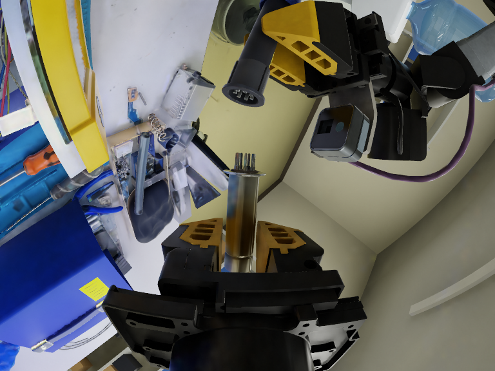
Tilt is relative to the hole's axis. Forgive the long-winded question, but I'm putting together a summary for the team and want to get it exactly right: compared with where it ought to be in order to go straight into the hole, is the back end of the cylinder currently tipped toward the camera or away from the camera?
Away
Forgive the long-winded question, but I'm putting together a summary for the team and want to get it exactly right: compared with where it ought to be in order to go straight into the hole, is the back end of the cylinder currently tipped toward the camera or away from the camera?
Away
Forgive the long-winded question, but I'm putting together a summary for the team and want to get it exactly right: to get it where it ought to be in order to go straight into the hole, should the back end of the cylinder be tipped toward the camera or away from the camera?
Toward
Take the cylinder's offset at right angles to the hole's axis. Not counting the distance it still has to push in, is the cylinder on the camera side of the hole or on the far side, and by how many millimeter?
On the far side, 7 mm.
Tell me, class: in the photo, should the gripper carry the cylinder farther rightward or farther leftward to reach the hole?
It should carry it farther leftward.
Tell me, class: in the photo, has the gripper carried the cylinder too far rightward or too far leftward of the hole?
It has carried it too far rightward.
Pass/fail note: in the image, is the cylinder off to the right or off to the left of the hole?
Off to the right
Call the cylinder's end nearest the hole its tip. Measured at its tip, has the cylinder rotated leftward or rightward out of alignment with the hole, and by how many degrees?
Leftward, 15°
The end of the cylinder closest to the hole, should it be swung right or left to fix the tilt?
It should be swung right.
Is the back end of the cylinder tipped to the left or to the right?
right
